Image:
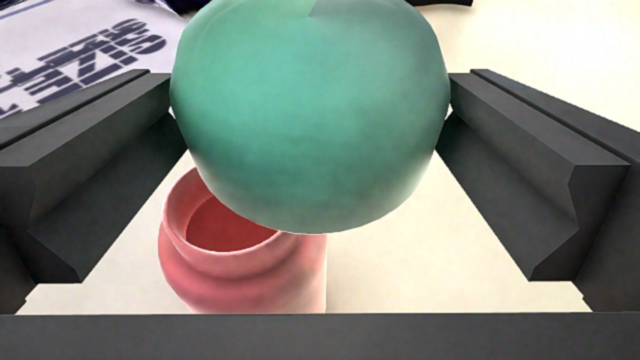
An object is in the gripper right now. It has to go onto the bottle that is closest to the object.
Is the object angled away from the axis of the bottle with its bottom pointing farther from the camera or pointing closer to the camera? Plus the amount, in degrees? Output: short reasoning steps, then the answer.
Bottom at [311, 135]
30 mm back along its center line: [309, 57]
If it were straight, that would be at [309, 48]
The difference has a component of 8.2 px closer to the camera
At about 2.2 px/mm, that's 8.2 / 2.2 = 3.7 mm
Its back end leans asin(3.7 / 30) = 7° that way, so its bottom points farther from the camera
Final answer: Farther, 7°
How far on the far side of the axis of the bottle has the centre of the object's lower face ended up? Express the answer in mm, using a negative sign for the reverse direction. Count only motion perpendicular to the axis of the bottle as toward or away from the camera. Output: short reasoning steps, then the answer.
Bottom at [311, 135], bottle at [232, 199]
Gap along the axis ≈ 38.5 mm
Pushed straight on, it lands at [313, 205]
Its miss has a component of 21.4 px closer to the camera
Scale that way ≈ 1.95 px/mm
Offset = 21.4 / 1.95 = 11.0 mm
Final answer: -11.0
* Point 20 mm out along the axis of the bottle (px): [222, 166]
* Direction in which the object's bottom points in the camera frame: [0.00, 0.54, 0.84]
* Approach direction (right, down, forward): [0.00, 0.64, 0.77]
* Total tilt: 7°
